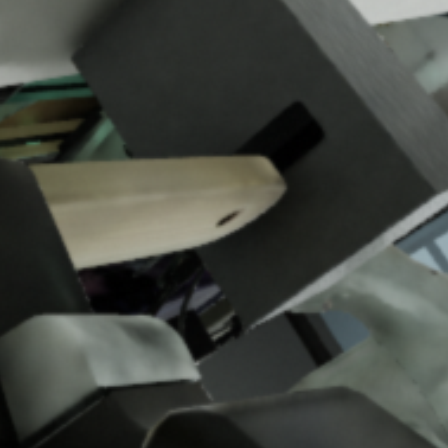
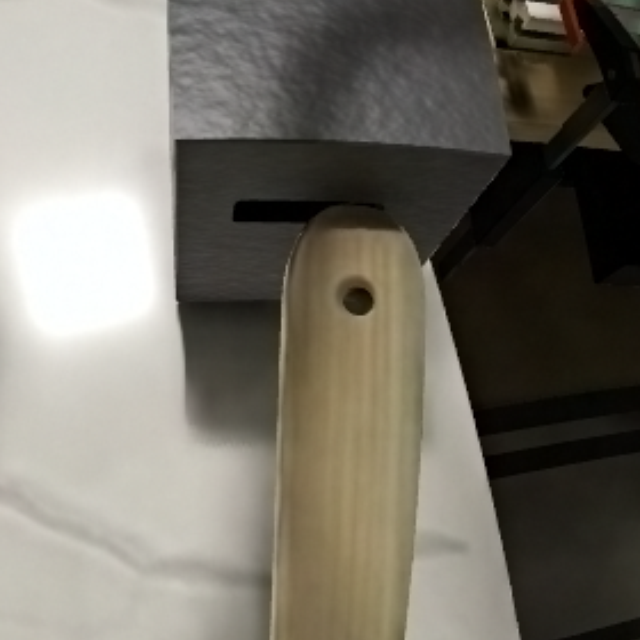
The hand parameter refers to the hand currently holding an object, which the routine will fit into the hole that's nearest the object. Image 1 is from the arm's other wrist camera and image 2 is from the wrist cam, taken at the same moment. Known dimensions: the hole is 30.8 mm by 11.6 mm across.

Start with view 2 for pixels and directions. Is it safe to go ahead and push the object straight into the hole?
No. Swing the object's back end 6 degrees right, pivoting on its leading end. Shift the object 10 mm left and 5 mm to the far side. Then guide it straight in.

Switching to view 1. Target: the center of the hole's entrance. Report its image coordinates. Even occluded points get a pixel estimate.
(267, 154)

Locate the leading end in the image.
(254, 199)

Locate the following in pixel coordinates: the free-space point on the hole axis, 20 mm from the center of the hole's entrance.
(227, 161)

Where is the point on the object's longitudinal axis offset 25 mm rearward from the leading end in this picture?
(209, 203)

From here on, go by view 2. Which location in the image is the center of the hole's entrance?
(308, 212)

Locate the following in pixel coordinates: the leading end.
(356, 210)

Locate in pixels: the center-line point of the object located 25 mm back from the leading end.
(352, 325)

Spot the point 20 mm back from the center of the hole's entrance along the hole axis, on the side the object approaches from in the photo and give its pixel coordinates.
(314, 300)

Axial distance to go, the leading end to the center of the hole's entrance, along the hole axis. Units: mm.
2 mm

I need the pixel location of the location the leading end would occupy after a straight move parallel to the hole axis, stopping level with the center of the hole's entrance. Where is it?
(355, 199)

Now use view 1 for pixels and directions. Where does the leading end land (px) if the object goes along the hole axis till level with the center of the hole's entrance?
(259, 198)

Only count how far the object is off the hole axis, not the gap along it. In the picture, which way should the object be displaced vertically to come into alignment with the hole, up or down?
Up

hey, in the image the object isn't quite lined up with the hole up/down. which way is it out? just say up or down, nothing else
down
